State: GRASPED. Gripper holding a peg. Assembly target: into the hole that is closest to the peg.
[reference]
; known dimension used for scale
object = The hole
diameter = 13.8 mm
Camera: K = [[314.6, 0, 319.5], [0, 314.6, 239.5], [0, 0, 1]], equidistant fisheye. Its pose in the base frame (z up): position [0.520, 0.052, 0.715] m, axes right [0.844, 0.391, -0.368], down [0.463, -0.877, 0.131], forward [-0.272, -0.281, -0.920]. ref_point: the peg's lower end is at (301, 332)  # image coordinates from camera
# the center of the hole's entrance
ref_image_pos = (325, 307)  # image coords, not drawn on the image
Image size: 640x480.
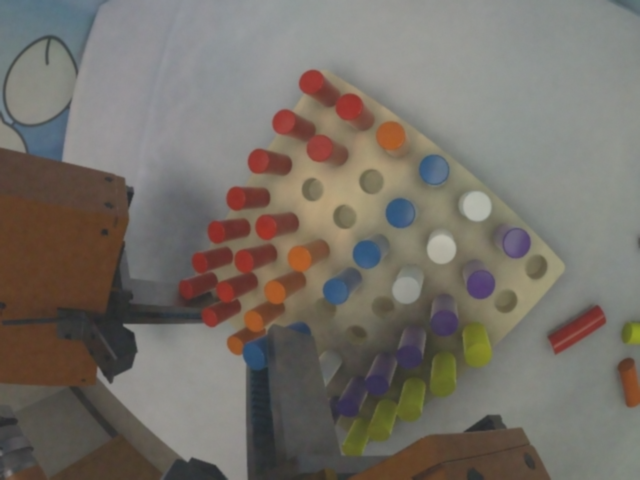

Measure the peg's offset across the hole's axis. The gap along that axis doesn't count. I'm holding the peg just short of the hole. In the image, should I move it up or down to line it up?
up
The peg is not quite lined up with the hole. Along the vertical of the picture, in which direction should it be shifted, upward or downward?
Upward
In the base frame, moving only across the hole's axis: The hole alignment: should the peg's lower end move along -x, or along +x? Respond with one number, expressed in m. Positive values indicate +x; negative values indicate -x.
+0.0007
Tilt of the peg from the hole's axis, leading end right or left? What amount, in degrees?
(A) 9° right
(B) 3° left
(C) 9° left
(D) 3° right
A
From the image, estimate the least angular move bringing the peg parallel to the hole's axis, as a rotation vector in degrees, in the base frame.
[0, 10, 0]
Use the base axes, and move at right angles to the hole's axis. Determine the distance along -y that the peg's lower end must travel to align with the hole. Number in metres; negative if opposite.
-0.0059
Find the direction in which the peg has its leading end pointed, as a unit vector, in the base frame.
[0.18, 0.00, -0.98]
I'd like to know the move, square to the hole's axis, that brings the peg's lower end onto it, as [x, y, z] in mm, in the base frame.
[0.7, 5.9, 0.0]
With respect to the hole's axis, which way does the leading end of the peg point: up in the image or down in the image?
down
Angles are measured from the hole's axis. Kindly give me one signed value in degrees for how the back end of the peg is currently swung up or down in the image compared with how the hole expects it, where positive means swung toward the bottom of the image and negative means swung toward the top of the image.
-4°
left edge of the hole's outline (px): (315, 306)
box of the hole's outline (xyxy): [315, 297, 335, 318]
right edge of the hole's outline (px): (336, 309)
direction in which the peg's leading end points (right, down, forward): [0.51, -0.05, 0.86]
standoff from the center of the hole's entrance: 0.0305 m
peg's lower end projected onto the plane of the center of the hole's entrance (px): (321, 314)
